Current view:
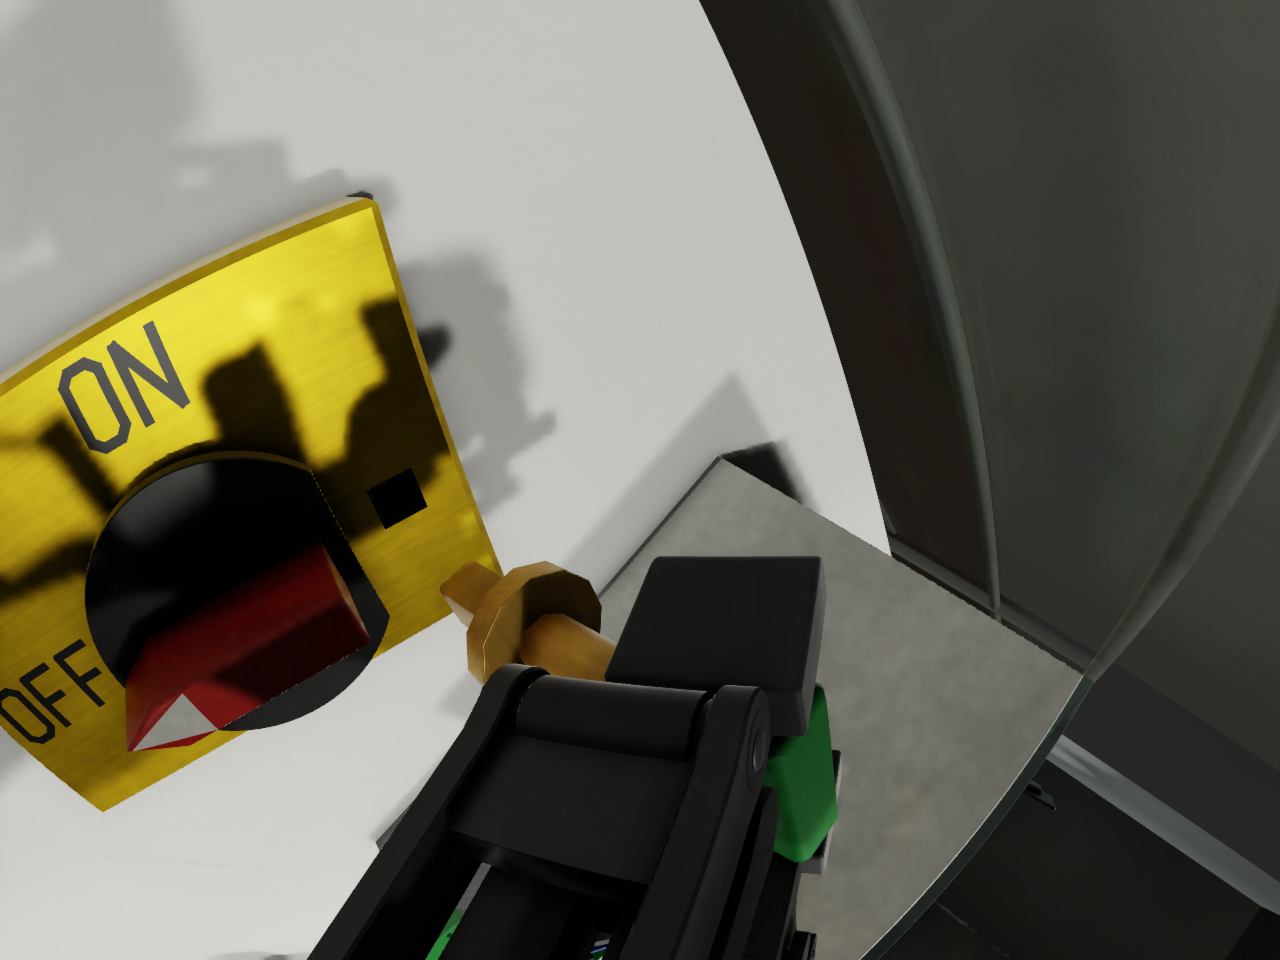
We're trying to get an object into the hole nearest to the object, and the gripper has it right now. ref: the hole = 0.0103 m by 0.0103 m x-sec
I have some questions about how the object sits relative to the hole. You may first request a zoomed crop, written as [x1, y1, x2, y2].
[270, 340, 660, 730]
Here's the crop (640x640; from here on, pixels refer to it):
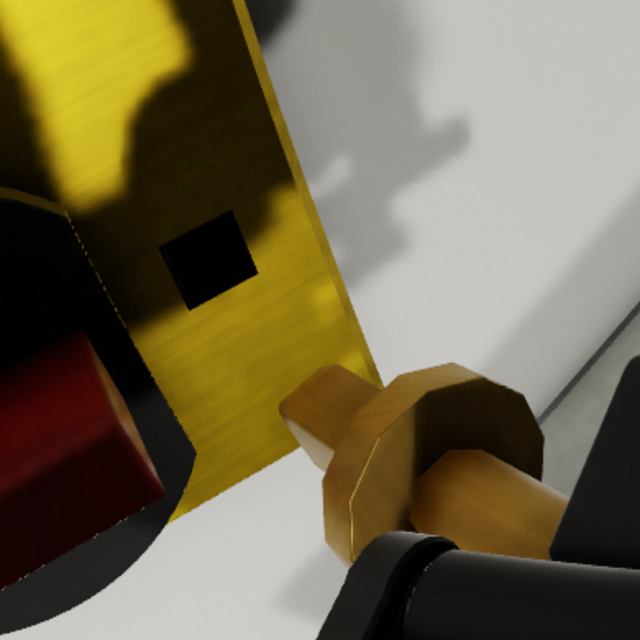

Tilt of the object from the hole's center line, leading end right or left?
Left

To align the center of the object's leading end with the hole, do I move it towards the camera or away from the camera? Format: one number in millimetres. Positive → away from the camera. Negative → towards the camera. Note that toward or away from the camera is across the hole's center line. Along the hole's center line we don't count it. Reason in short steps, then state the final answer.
Leading end at (312, 406), hole at (209, 260)
Gap along the axis ≈ 36.0 mm
Pushed straight in, it lands at (217, 269)
Its miss has a component of 11.5 px away from the camera
Scale that way ≈ 5.9 px/mm
Offset = 11.5 / 5.9 = 1.9 mm
Answer: -1.9

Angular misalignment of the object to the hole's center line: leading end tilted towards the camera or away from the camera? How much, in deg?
7° away

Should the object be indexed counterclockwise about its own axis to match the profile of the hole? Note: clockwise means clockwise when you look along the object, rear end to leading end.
No

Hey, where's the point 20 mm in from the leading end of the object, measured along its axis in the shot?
(411, 470)

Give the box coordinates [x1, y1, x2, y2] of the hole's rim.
[163, 214, 254, 306]

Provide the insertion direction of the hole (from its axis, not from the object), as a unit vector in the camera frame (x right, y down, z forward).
[-0.60, -0.41, 0.69]

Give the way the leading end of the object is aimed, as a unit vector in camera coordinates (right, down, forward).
[-0.72, -0.20, 0.67]

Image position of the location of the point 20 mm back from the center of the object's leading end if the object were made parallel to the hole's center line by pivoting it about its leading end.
(390, 510)
